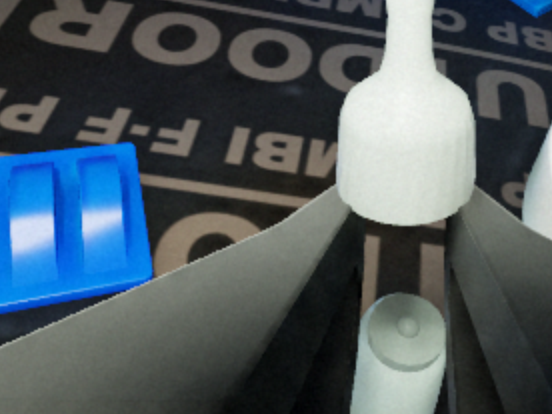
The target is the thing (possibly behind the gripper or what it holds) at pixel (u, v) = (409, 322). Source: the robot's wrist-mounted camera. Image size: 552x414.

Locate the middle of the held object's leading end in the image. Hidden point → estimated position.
(405, 183)
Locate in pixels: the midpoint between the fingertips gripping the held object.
(405, 212)
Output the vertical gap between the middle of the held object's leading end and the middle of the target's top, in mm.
39.9
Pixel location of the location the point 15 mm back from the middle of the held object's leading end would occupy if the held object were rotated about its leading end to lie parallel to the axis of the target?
(431, 99)
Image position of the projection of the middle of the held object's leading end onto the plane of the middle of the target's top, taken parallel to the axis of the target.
(355, 348)
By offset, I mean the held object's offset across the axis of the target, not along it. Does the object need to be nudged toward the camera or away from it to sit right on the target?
Away from it
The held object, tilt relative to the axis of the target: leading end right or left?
right
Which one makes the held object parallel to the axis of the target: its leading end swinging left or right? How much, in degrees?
13 degrees left
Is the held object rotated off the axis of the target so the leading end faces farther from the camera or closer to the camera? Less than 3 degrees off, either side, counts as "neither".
closer
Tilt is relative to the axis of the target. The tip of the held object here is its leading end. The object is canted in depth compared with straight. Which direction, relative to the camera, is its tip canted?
Toward the camera
